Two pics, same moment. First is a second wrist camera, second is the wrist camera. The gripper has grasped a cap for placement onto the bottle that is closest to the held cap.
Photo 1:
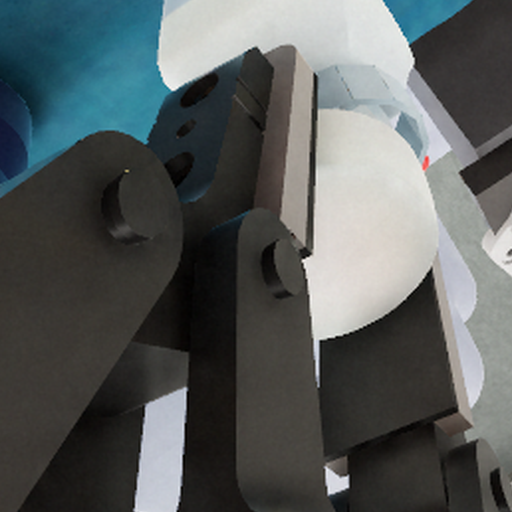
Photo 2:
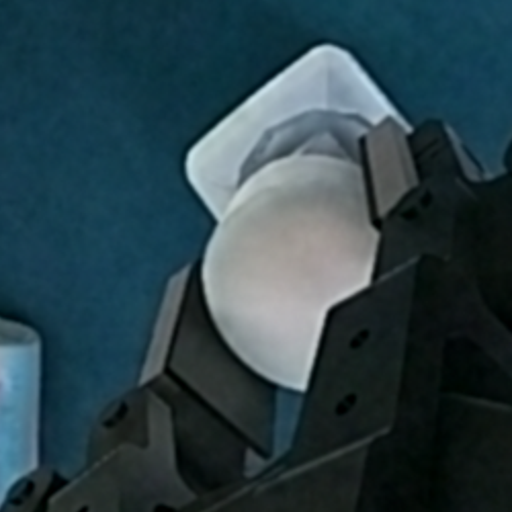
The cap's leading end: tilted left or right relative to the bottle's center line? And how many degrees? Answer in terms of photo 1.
Right, 7°

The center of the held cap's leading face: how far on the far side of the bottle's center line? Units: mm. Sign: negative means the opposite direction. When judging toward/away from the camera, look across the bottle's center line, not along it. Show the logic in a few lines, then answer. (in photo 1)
Leading end at (316, 192), bottle at (352, 165)
Gap along the axis ≈ 6.0 mm
Pushed straight on, it lands at (307, 167)
Its miss has a component of 17.5 px to the near side
Scale that way ≈ 3.66 px/mm
Offset = 17.5 / 3.66 = 4.8 mm
Answer: -4.8

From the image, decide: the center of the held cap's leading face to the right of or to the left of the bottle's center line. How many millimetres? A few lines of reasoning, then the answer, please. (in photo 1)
Leading end at (316, 192), bottle at (352, 165)
Gap along the axis ≈ 6.0 mm
Pushed straight on, it lands at (307, 167)
Its miss has a component of 42.5 px left
Scale that way ≈ 5.45 px/mm
Offset = 42.5 / 5.45 = 7.8 mm
Answer: Left, 7.8 mm

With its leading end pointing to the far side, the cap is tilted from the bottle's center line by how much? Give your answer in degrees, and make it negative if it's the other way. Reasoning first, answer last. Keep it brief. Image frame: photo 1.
Leading end at (316, 192)
10 mm back along its center line: (323, 236)
If it were straight, that would be at (334, 239)
The difference has a component of 6.4 px to the near side
At about 3.92 px/mm, that's 6.4 / 3.92 = 1.6 mm
Its rear end leans asin(1.6 / 10) = 9° that way, so its leading end points to the far side
Answer: 9

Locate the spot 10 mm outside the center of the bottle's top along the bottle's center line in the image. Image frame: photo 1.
(371, 205)

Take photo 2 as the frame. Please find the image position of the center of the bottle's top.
(326, 200)

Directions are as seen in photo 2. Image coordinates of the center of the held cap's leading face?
(320, 256)

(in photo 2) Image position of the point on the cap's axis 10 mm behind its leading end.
(314, 279)

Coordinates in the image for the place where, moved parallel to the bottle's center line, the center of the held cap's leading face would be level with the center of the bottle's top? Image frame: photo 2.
(321, 250)
